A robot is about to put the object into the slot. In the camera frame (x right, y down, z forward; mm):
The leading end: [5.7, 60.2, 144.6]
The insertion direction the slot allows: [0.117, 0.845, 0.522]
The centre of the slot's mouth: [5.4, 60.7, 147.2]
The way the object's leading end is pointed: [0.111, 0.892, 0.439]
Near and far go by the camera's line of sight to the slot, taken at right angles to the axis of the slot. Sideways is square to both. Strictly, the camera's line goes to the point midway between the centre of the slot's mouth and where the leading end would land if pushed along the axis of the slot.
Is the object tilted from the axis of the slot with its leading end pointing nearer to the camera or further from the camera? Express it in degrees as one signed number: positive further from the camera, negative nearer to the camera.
-5
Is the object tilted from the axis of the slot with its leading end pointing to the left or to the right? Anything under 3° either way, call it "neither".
neither
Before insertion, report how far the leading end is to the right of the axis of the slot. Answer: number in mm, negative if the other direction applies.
0.4
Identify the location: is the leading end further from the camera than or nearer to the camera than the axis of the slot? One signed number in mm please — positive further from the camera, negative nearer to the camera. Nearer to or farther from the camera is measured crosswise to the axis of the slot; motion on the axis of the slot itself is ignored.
-2.0
